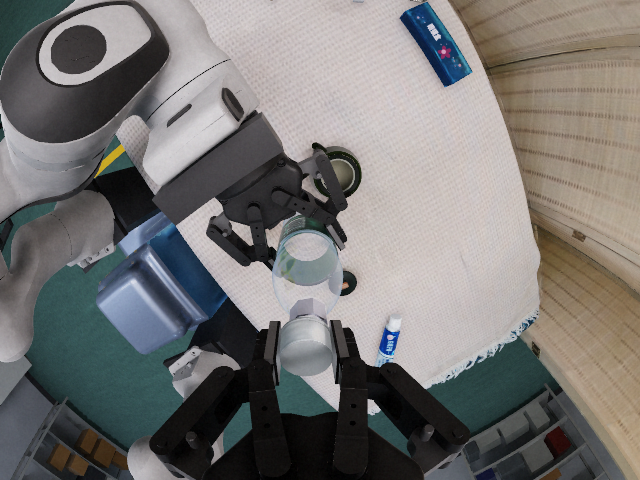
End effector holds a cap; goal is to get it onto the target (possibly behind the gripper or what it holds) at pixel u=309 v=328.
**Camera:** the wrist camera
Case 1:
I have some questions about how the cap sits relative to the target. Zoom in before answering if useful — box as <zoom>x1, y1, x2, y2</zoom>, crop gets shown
<zoom>270, 280, 370, 380</zoom>
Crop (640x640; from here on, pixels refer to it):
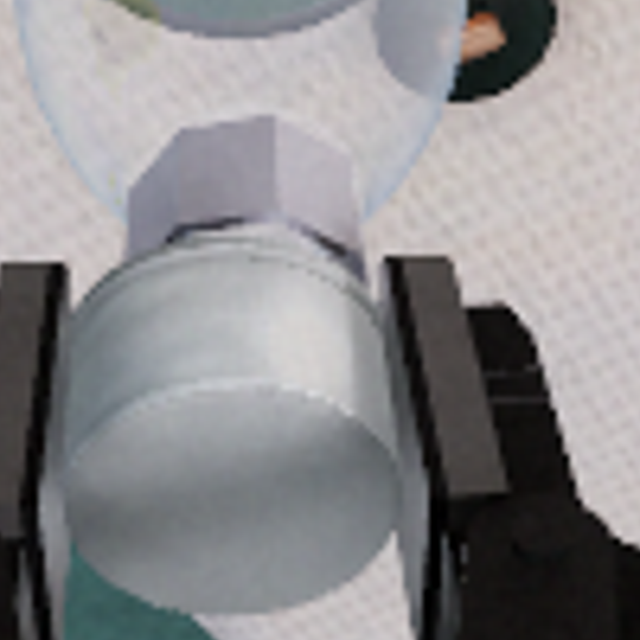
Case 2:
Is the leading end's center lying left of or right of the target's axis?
left
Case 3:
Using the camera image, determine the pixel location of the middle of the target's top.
(250, 312)
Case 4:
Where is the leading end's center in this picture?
(227, 363)
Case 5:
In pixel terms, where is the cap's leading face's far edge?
(231, 479)
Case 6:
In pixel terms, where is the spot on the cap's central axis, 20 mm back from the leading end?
(232, 501)
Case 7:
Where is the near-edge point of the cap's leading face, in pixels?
(222, 232)
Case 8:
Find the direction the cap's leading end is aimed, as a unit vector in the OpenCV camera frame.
[-0.06, -0.37, 0.93]
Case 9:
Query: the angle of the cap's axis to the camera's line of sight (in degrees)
41°
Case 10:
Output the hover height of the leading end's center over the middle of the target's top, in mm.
6.5 mm
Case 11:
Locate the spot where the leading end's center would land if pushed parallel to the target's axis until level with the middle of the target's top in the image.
(226, 323)
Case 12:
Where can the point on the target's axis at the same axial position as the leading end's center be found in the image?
(251, 351)
